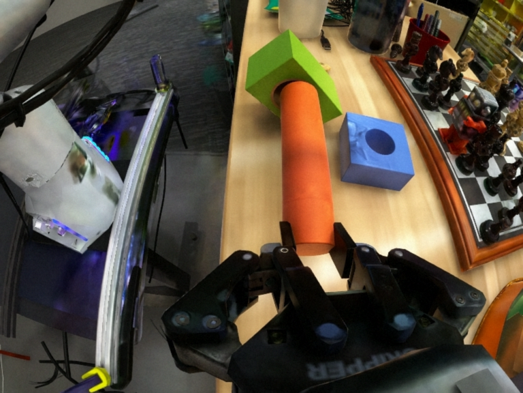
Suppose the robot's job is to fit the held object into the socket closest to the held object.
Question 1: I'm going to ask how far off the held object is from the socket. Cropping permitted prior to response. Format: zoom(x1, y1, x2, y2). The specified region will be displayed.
zoom(180, 0, 400, 220)
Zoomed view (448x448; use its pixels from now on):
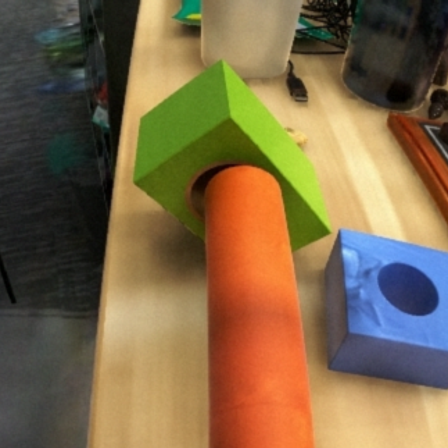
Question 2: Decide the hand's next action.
Move the held object 5.7 mm left and 5.2 mm away from the camera. Then push it straight in.
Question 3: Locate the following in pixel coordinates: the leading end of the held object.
(242, 195)
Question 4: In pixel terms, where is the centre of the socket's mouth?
(231, 196)
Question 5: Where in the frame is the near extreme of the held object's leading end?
(239, 165)
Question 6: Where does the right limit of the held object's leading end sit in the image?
(281, 192)
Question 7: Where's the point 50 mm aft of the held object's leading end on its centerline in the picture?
(250, 272)
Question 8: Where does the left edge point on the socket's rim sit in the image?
(190, 200)
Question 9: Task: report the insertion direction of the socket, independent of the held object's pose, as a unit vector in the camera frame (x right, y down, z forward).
[0.02, -0.89, 0.46]
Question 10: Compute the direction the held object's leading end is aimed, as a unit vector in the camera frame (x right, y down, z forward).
[0.03, -0.90, 0.44]
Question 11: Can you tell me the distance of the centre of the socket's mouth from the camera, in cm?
25.9 cm
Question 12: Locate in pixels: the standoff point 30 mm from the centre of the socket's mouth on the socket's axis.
(235, 238)
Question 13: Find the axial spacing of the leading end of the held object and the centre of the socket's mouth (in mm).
5.8 mm
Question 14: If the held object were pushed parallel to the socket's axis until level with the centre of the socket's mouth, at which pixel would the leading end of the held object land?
(241, 187)
